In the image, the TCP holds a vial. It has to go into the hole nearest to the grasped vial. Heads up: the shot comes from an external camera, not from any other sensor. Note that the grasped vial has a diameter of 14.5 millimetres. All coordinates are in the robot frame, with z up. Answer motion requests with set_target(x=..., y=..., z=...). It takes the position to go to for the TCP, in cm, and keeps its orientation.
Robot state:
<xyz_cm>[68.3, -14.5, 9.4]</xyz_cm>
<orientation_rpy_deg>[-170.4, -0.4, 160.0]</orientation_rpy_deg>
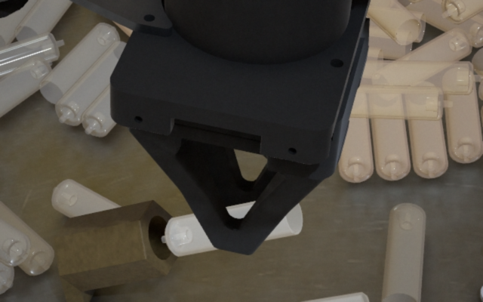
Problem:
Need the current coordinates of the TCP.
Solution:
[68.3, -14.5, 9.4]
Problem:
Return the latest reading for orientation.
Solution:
[-170.4, -0.4, 160.0]
